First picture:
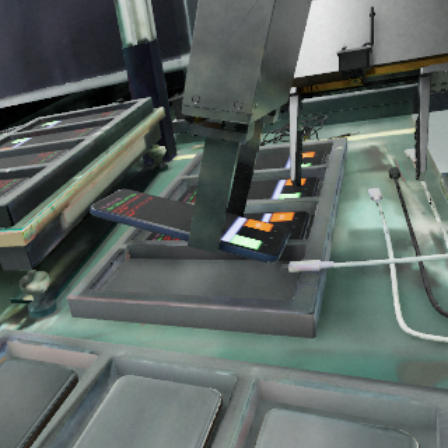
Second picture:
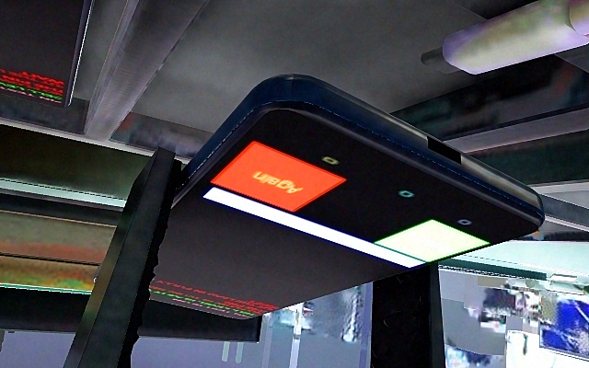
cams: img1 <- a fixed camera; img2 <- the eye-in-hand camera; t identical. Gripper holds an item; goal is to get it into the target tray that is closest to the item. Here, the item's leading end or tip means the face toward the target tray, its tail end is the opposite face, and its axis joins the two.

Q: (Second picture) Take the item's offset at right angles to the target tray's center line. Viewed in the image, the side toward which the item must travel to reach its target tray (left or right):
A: Right

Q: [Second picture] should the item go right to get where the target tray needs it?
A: yes

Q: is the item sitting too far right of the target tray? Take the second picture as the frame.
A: no

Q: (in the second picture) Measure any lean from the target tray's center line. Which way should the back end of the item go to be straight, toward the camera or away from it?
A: Away from the camera, by 18.5°.
